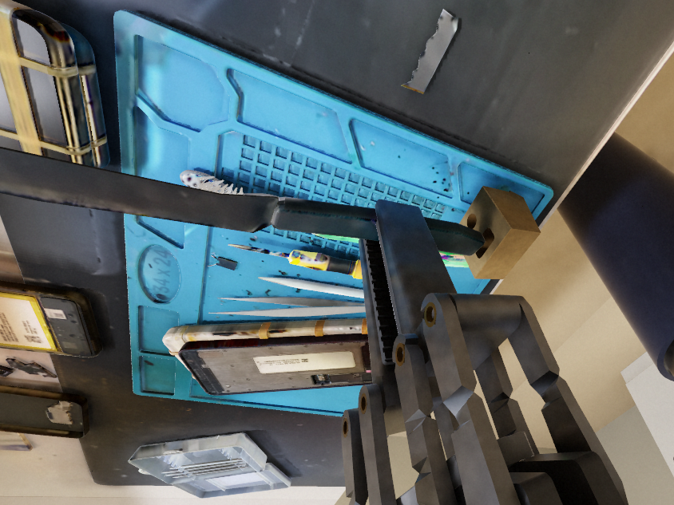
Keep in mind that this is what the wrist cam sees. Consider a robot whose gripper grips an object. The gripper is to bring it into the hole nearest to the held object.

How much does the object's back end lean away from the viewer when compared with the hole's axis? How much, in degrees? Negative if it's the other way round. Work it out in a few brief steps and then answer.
If it were straight, the object would be seen about 52° from end-on
It's seen about 54° from end-on
Its back end leans 54 - 52 = 2° away from the viewer, so its leading end points toward the viewer
Final answer: +2

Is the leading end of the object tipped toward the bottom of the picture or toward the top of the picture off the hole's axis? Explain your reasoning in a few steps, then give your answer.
Leading end at [480, 243]
50 mm back along its center line: [398, 229]
If it were straight, that would be at [399, 234]
The difference has a component of 5.1 px toward the top of the picture
At about 2.07 px/mm, that's 5.1 / 2.07 = 2.5 mm
Its back end leans asin(2.5 / 50) = 3° that way, so its leading end points toward the bottom of the picture
Final answer: Down

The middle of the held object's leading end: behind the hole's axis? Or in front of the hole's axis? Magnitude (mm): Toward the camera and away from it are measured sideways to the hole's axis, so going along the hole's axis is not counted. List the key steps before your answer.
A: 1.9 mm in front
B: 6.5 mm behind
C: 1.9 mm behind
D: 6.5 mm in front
Leading end at [480, 243], hole at [483, 243]
Gap along the axis ≈ 3.9 mm
Pushed straight in, it lands at [485, 243]
Its miss has a component of 2.1 px toward the viewer
Scale that way ≈ 1.09 px/mm
Offset = 2.1 / 1.09 = 1.9 mm
Final answer: A

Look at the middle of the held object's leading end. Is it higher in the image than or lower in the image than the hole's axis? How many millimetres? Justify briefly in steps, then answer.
Leading end at [480, 243], hole at [483, 243]
Gap along the axis ≈ 3.9 mm
Pushed straight in, it lands at [485, 243]
Its miss has a component of 0.4 px toward the bottom of the picture
Scale that way ≈ 1.73 px/mm
Offset = 0.4 / 1.73 = 0.2 mm
Final answer: Lower, 0.2 mm

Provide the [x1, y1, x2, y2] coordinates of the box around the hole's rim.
[473, 227, 494, 258]
